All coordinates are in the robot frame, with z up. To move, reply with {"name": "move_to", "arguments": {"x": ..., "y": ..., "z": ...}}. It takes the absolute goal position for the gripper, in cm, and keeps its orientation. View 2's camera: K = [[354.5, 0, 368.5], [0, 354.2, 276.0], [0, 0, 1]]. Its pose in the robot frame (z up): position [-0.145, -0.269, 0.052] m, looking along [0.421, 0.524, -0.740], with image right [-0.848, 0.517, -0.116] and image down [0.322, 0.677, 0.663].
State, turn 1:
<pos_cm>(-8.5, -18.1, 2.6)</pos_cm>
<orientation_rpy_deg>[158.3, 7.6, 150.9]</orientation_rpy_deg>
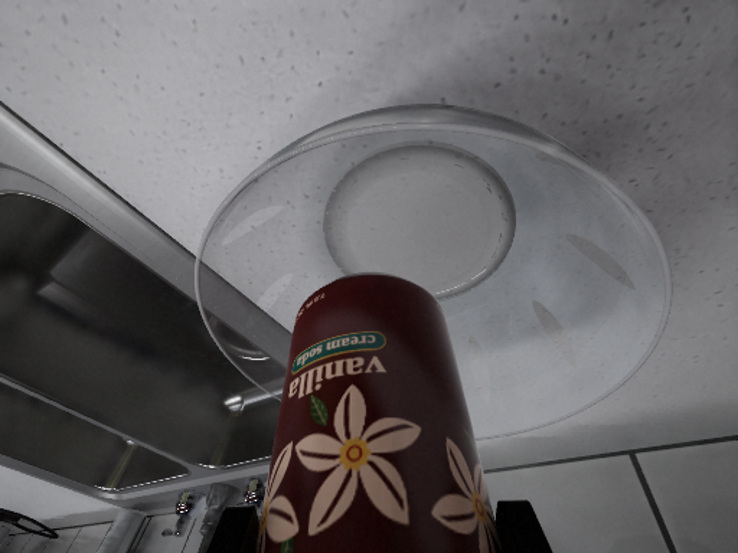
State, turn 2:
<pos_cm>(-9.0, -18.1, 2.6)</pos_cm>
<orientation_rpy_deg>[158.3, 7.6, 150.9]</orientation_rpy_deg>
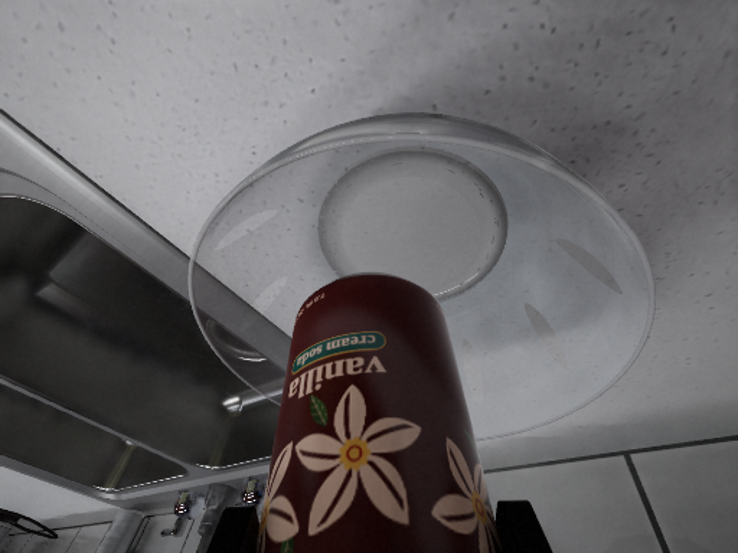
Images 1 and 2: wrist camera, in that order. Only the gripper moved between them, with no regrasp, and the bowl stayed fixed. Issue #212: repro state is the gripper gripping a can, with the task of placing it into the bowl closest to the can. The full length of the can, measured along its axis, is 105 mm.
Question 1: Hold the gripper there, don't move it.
{"name": "move_to", "arguments": {"x": -9.0, "y": -18.1, "z": 2.6}}
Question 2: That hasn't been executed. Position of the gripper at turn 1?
(-8.5, -18.1, 2.6)
